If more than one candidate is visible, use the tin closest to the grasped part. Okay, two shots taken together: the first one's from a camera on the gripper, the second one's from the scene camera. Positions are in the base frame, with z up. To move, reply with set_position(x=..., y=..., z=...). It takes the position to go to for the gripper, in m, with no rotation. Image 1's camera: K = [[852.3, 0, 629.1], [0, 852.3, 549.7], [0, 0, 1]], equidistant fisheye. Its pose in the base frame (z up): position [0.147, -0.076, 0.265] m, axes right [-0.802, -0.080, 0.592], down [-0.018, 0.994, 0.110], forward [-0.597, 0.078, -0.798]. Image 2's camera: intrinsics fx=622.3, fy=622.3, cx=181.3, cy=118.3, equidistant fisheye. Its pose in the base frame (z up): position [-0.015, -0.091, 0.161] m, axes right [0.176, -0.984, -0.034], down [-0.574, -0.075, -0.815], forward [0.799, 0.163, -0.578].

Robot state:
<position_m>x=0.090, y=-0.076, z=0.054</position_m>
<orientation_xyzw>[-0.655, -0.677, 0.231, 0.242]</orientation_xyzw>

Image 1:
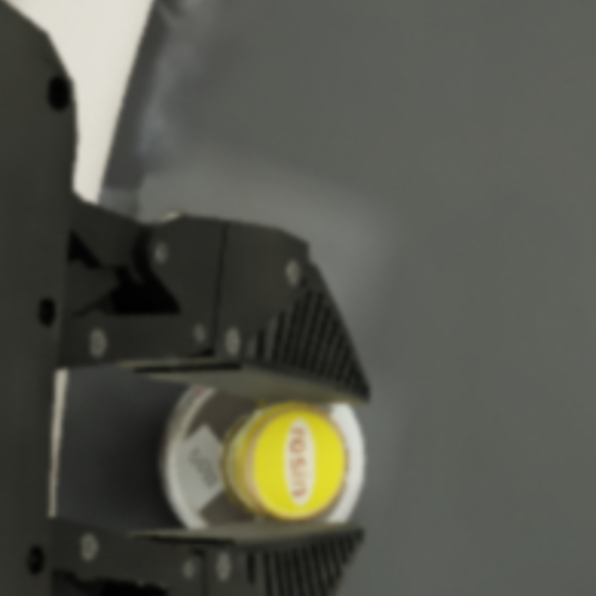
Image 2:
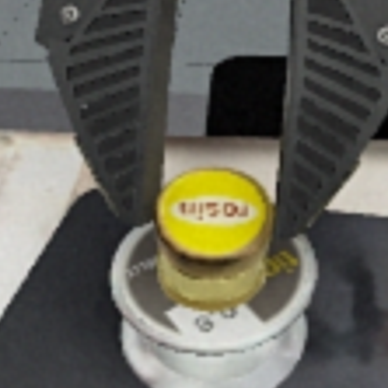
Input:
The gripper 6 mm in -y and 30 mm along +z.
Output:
set_position(x=0.090, y=-0.082, z=0.084)
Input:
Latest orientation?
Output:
[-0.655, -0.677, 0.231, 0.242]
